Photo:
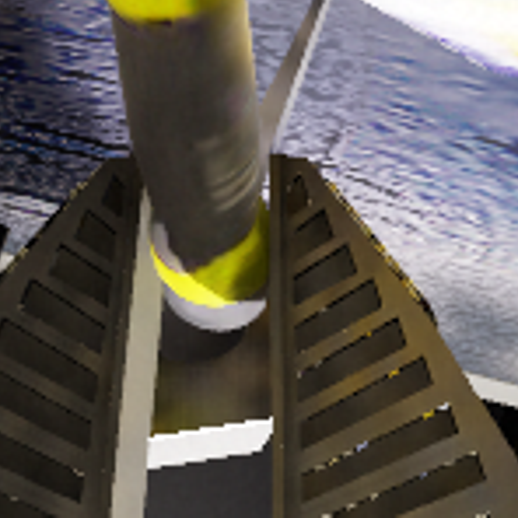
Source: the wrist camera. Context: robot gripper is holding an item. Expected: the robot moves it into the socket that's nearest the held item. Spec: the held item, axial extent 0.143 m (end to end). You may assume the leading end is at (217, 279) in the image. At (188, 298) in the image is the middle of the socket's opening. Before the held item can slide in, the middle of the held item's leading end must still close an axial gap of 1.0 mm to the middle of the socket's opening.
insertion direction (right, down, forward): [-0.11, 0.49, 0.86]
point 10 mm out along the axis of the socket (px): (191, 278)

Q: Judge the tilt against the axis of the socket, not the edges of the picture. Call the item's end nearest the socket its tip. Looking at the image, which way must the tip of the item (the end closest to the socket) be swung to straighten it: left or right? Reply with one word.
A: left

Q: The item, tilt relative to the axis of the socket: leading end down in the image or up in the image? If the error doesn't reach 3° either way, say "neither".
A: neither
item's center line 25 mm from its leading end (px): (208, 214)

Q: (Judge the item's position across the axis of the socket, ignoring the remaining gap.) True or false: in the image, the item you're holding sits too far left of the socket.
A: False

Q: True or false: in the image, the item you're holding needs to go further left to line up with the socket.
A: True

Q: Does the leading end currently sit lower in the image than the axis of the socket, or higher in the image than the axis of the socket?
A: higher

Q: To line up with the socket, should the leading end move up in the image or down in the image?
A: down
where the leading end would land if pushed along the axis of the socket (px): (216, 281)
